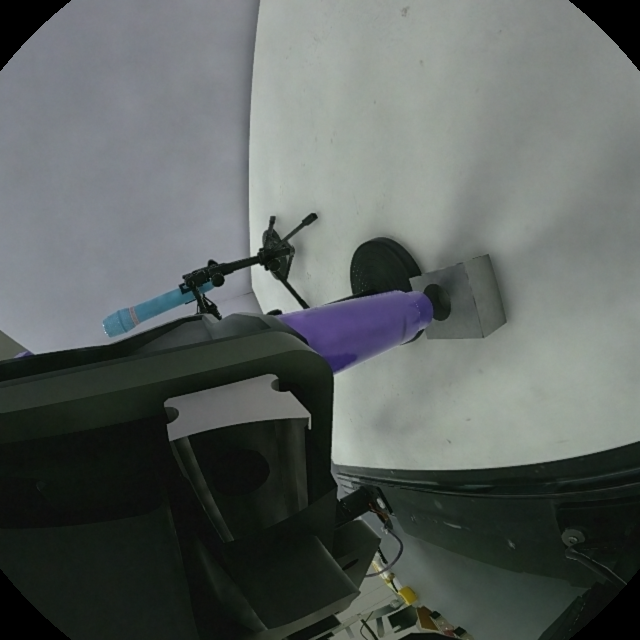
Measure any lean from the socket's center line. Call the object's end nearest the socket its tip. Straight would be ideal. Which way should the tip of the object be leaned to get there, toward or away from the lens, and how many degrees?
Toward the lens, 16°
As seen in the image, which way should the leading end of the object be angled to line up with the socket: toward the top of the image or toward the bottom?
top
